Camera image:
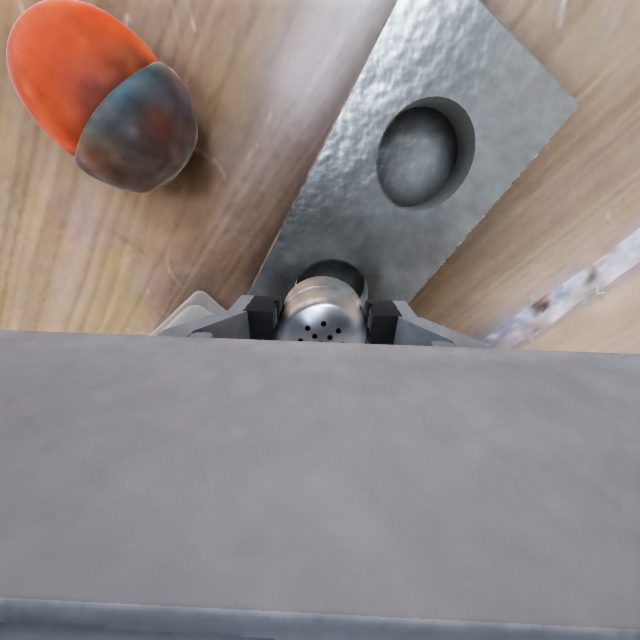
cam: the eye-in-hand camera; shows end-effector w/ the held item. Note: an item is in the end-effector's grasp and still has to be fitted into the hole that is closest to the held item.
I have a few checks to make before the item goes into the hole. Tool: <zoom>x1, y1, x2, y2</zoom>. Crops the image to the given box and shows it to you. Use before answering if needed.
<zoom>240, 210, 420, 390</zoom>
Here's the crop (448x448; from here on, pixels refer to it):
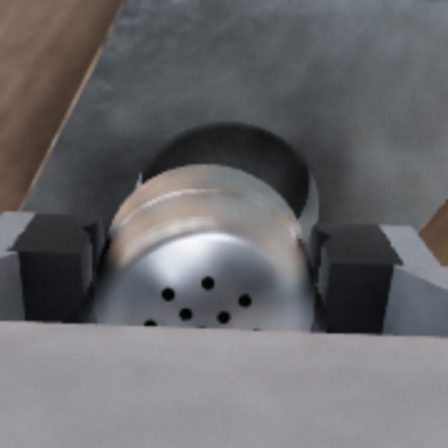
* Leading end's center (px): (205, 261)
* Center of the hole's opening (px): (225, 213)
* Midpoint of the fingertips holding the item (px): (205, 259)
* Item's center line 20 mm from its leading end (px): (203, 323)
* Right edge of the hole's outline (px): (318, 214)
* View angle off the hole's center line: 24°
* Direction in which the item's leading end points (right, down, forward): [0.02, -0.43, 0.90]
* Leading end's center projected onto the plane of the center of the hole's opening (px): (206, 225)
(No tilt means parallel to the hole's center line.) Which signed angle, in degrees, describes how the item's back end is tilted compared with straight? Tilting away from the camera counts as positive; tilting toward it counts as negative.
-4°
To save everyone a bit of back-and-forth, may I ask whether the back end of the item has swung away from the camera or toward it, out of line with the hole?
Toward
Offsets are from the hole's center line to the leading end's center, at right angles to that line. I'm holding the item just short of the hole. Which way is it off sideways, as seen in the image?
Left.
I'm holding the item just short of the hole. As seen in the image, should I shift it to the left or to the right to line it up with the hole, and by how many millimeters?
To the right, 3.4 mm
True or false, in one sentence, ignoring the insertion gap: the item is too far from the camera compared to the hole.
True, it is too far from the camera.
